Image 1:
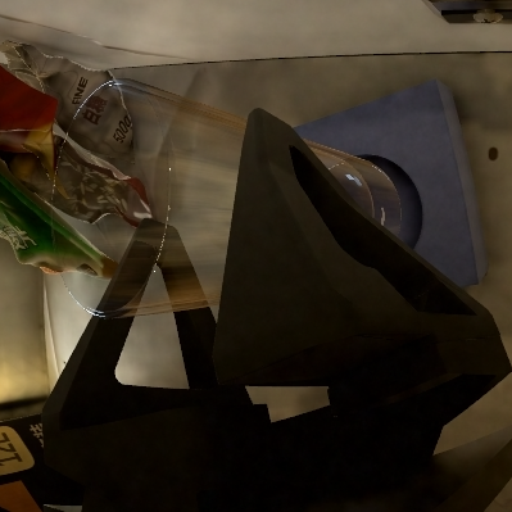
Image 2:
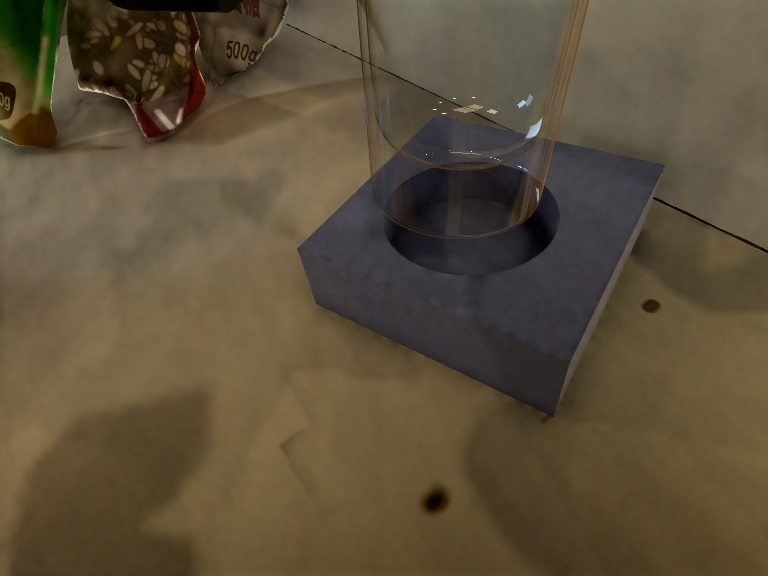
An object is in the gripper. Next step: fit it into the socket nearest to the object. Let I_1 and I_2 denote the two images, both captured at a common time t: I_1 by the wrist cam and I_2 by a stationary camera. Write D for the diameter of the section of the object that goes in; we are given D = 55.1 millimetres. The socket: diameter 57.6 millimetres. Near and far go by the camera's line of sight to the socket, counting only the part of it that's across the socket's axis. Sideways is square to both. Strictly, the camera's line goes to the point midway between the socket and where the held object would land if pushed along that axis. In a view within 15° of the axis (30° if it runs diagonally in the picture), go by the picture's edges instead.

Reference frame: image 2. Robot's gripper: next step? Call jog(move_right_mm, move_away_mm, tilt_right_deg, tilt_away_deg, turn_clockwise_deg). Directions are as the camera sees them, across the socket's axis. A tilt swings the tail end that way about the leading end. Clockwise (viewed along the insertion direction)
jog(4.5, -3.8, -4, -6, 0)
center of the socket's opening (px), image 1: (364, 215)
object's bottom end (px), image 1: (347, 216)
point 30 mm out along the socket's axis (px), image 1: (333, 223)
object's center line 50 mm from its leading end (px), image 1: (284, 213)
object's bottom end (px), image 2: (454, 191)
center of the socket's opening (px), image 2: (468, 211)
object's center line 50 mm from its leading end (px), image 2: (467, 24)
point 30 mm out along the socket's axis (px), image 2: (469, 130)
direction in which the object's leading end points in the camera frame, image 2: [0.03, 0.73, 0.68]
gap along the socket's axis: 5.5 mm
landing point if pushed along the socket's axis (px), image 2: (454, 204)
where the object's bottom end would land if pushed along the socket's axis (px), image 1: (353, 214)

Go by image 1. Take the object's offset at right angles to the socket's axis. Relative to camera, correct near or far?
Near

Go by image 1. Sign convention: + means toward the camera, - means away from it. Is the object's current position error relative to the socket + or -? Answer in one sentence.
The error is -.
